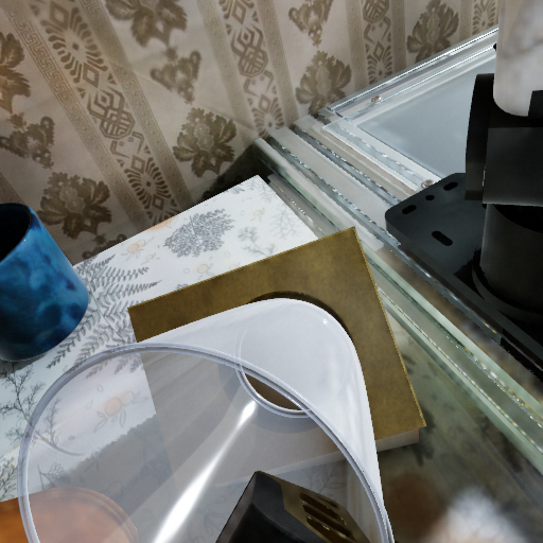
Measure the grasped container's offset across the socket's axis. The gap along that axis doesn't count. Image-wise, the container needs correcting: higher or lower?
Lower
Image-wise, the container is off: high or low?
High
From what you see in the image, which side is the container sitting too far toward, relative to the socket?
The right
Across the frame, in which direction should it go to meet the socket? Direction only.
left
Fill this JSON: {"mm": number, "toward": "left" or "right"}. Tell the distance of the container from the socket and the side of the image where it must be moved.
{"mm": 4.5, "toward": "left"}
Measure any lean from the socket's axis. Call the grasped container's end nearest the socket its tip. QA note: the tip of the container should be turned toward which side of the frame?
Left
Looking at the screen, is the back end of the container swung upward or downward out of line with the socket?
downward
